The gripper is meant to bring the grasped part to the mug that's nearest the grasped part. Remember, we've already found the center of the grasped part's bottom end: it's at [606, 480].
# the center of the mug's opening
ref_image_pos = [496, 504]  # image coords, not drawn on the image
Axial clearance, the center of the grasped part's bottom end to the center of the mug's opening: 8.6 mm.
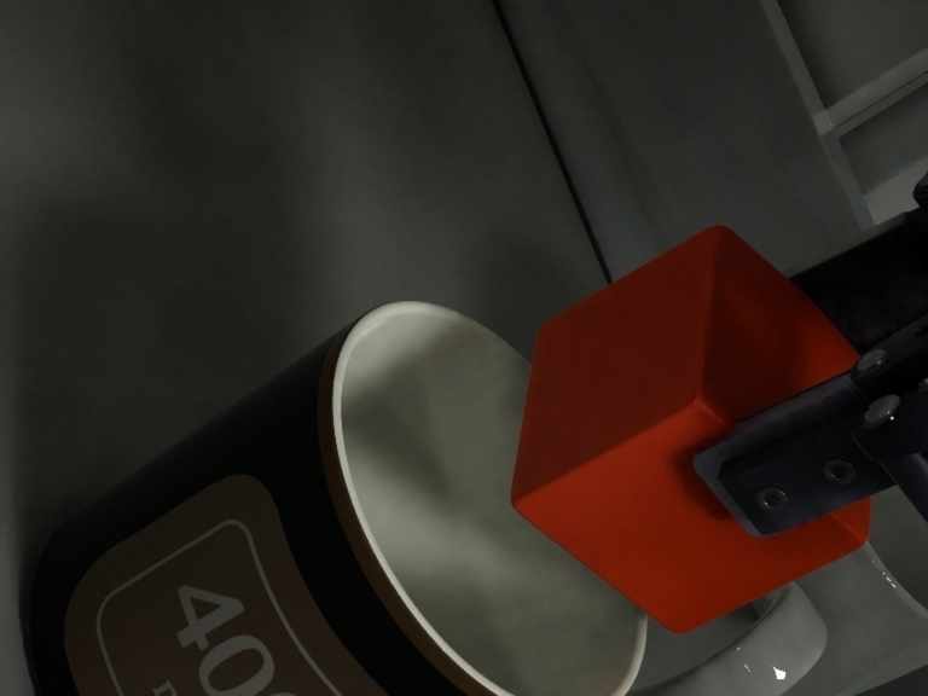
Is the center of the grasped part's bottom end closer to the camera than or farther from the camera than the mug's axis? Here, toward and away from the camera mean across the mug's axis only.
Farther

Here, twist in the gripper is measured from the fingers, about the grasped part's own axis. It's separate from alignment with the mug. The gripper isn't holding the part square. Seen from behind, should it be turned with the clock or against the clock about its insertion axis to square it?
It should be turned with the clock.

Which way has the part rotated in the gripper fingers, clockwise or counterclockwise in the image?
Counterclockwise

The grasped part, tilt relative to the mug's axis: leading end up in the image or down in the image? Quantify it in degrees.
Up, 1°

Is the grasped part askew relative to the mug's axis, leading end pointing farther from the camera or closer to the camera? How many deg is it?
Farther, 5°

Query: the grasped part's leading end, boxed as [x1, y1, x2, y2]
[503, 324, 699, 639]

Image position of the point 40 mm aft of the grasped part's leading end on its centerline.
[757, 401]

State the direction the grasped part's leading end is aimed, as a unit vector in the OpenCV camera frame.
[-0.70, 0.41, 0.58]

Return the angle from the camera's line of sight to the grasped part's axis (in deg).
55°

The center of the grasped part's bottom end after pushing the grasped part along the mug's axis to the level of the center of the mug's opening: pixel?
[573, 499]

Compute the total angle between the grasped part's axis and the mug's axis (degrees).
5°
